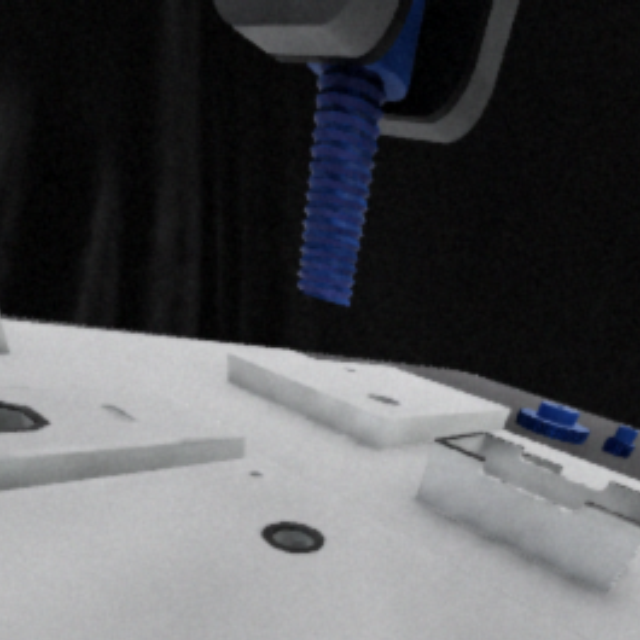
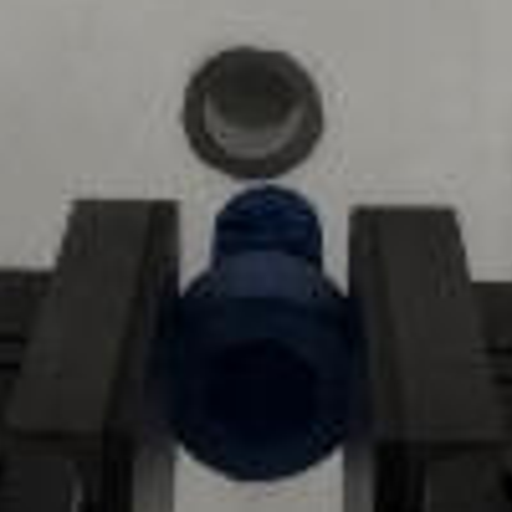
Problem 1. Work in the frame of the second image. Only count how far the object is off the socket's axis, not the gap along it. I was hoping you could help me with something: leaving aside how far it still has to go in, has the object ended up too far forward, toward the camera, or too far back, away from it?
forward
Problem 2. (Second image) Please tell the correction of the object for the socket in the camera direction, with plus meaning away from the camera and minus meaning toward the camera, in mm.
+2.0 mm
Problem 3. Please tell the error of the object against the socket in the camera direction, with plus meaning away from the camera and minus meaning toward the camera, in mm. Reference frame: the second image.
-2.0 mm
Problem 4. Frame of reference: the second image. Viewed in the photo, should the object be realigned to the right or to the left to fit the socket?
Left
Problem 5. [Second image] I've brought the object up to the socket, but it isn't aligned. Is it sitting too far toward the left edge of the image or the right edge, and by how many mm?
The right edge, 1.9 mm
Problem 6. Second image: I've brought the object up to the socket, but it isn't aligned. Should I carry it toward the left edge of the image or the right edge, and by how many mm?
The left edge, 1.9 mm
